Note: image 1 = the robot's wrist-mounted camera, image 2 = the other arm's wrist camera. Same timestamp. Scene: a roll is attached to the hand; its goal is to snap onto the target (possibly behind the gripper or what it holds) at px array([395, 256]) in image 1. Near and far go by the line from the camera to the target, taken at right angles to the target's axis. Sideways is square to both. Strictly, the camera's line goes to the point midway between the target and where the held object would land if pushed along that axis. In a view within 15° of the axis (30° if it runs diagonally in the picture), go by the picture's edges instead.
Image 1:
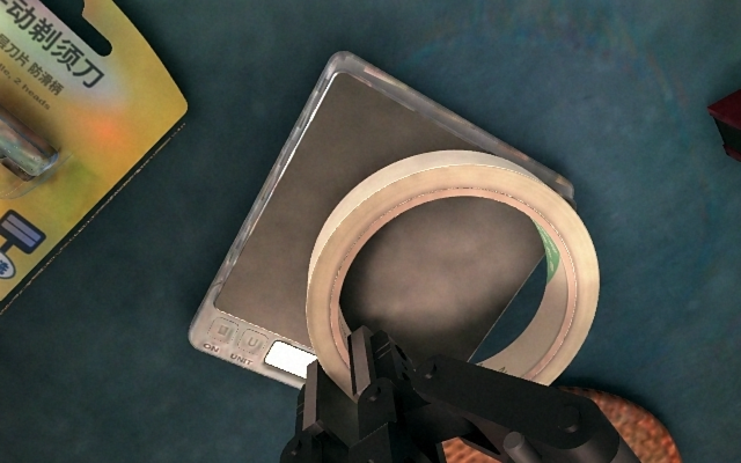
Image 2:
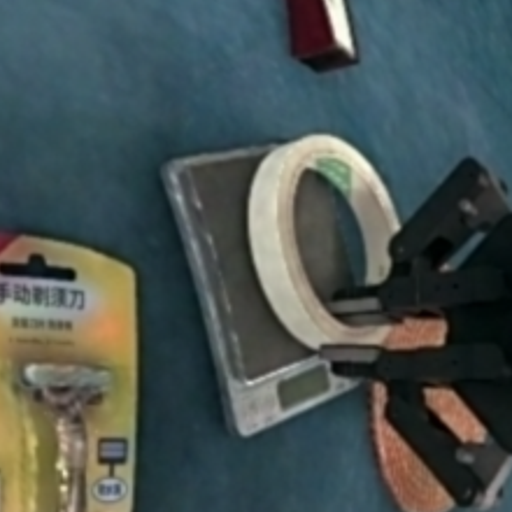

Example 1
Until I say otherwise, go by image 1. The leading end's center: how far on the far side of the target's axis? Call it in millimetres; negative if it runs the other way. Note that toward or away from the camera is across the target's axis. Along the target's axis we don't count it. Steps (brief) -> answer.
Image 1: leading end at [443, 281], target at [395, 256]
Image 2: leading end at [319, 246], target at [289, 255]
Let g be the gap along the axis, d the offset away from image 1's camera, and s the offset to the right in image 1
s ≈ 12.4 mm
In image 1 it looks 14.4 mm out along the axis: 0.44 g + 0.89 d - 0.06 s = 14.4
In image 2 it looks 16.4 mm out along the axis: 0.75 g + 0.54 d + 0.38 s = 16.4
Solving: g = 5.2 mm, d = 14.5 mm
Final answer: 14.5
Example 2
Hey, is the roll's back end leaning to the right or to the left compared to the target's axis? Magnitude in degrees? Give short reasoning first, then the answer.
Leading end at [443, 281]
10 mm back along its center line: [448, 294]
If it were straight, that would be at [449, 295]
The difference has a component of 0.7 px to the left
At about 2.88 px/mm, that's 0.7 / 2.88 = 0.2 mm
Its back end leans asin(0.2 / 10) = 1° that way, so its leading end points to the right
Final answer: Left, 1°
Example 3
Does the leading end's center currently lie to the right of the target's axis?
Yes
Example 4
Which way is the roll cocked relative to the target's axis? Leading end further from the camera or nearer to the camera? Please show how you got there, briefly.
Leading end at [443, 281]
10 mm back along its center line: [448, 294]
If it were straight, that would be at [449, 295]
The difference has a component of 0.9 px nearer to the camera
At about 2.47 px/mm, that's 0.9 / 2.47 = 0.4 mm
Its back end leans asin(0.4 / 10) = 2° that way, so its leading end points further from the camera
Final answer: Further
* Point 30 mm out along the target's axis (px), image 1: [409, 296]
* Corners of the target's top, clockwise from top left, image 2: [184, 163], [318, 144], [367, 337], [245, 387]
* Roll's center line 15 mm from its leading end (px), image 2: [340, 242]
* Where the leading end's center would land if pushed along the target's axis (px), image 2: [311, 247]
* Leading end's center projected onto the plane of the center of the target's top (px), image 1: [440, 275]
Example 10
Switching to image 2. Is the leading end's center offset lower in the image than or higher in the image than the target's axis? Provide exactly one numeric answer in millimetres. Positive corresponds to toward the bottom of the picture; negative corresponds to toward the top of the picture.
-2.0
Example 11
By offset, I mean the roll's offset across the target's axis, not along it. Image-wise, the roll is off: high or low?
High
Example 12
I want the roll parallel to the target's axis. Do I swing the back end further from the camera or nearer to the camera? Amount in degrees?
Further, 3°
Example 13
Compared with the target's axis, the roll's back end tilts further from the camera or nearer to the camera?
Nearer
